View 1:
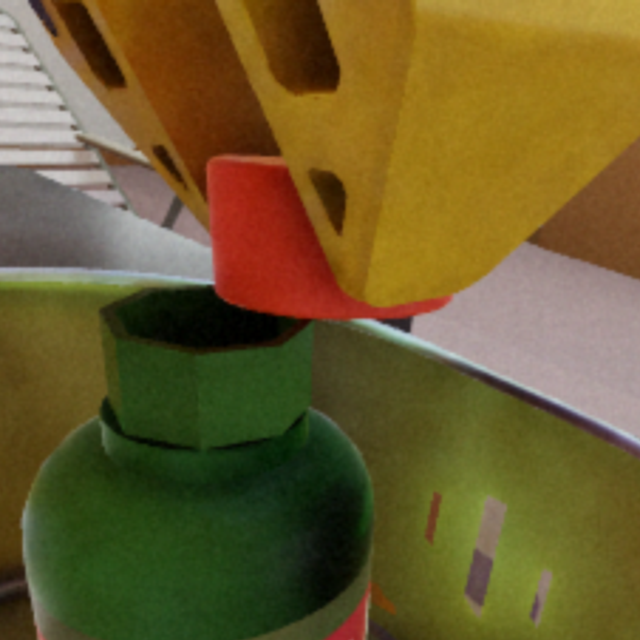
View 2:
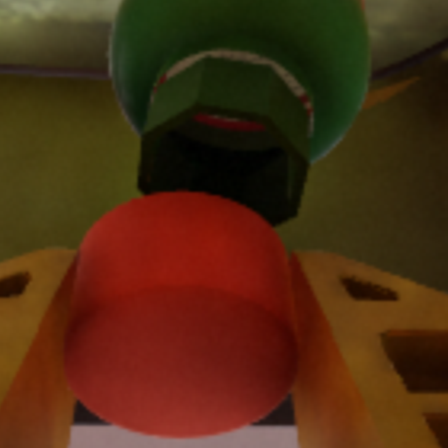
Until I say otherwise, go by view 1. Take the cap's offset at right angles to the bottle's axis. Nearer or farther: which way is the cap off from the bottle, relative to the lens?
Farther

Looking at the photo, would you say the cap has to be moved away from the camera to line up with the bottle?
No

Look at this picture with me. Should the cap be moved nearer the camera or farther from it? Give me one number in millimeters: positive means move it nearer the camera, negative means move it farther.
+2 mm

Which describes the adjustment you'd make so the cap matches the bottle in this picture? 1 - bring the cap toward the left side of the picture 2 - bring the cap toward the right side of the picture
1

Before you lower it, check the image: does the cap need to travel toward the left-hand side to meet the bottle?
Yes

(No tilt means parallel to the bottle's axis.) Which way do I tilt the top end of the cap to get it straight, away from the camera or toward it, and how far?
Toward the camera, 7 degrees

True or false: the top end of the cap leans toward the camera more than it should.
False

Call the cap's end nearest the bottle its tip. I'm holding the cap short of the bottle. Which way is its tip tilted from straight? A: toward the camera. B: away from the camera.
A

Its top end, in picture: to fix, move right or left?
right
